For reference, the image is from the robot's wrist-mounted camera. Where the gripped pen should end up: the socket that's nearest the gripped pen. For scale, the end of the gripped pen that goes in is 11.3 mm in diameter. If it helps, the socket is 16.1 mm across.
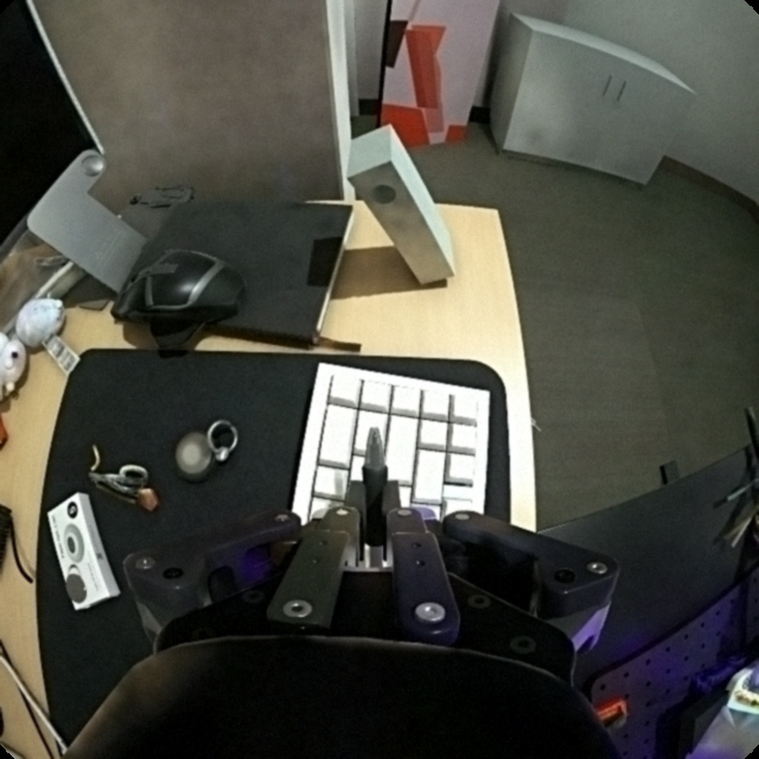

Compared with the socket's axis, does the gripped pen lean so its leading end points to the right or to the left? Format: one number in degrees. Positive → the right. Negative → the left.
-1.6
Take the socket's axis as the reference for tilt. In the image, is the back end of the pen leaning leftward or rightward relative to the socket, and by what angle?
Rightward, 1.6°
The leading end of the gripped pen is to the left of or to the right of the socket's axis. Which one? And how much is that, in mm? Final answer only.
left, 2.5 mm
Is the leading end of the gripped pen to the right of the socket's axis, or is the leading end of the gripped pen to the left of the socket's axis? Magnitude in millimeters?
left, 2.5 mm
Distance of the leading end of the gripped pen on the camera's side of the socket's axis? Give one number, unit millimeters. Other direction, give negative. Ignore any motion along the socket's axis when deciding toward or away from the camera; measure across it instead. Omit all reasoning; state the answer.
0.1
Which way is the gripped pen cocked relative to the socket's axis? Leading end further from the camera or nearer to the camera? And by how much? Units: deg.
nearer, 25.0°
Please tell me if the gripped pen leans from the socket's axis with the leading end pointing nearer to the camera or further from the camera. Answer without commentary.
nearer
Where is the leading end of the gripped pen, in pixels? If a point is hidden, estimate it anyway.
(374, 427)
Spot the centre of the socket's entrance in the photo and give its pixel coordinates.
(383, 194)
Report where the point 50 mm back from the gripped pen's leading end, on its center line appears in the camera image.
(375, 533)
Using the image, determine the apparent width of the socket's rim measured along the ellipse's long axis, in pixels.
26 px
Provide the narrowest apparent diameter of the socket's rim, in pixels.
19 px
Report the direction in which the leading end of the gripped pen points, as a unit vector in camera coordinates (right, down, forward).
[-0.01, -1.00, -0.05]
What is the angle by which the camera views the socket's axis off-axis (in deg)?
38.7°
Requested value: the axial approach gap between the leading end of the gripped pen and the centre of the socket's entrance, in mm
148.5 mm
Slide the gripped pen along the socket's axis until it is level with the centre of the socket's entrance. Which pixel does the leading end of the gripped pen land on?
(379, 194)
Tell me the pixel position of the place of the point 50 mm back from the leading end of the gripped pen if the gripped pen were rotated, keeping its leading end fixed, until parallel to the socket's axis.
(372, 546)
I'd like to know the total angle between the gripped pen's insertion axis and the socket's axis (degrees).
25.1°
